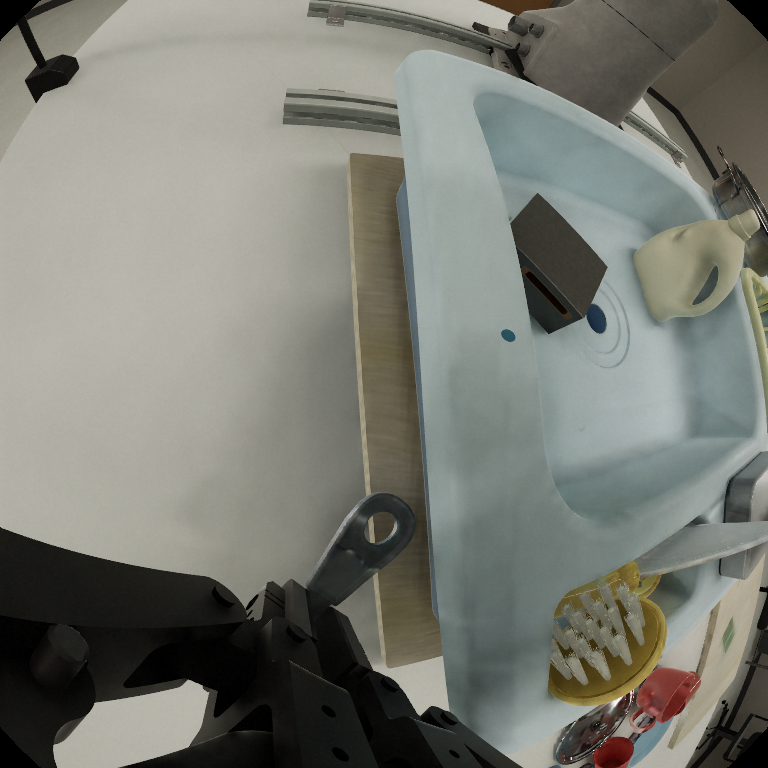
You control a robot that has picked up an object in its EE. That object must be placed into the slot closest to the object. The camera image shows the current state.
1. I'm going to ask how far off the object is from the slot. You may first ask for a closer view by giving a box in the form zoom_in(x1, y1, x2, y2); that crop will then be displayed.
zoom_in(120, 140, 590, 610)
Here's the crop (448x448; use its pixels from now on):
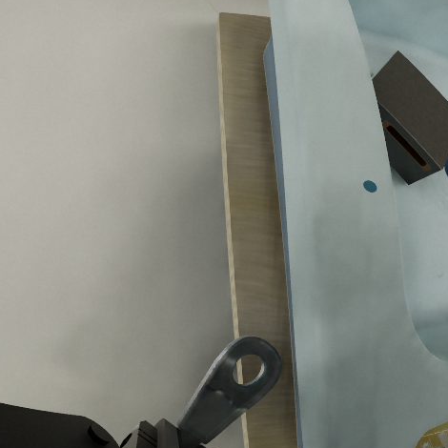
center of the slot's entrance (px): (406, 146)
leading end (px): (270, 344)
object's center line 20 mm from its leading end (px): (235, 386)
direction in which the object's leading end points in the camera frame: [0.62, -0.69, 0.36]
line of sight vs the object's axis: 82 deg
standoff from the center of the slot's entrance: 106.0 mm
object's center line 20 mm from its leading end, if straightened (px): (235, 386)
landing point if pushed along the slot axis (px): (402, 156)
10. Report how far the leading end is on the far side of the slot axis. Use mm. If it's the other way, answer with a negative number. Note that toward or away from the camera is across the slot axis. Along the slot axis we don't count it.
+7.7
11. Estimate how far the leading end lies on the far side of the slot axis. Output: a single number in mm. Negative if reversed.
+7.7
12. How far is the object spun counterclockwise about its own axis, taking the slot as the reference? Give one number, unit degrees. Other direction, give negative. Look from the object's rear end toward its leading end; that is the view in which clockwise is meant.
-12
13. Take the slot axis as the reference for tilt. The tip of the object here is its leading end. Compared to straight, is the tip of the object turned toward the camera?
No
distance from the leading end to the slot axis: 7.7 mm
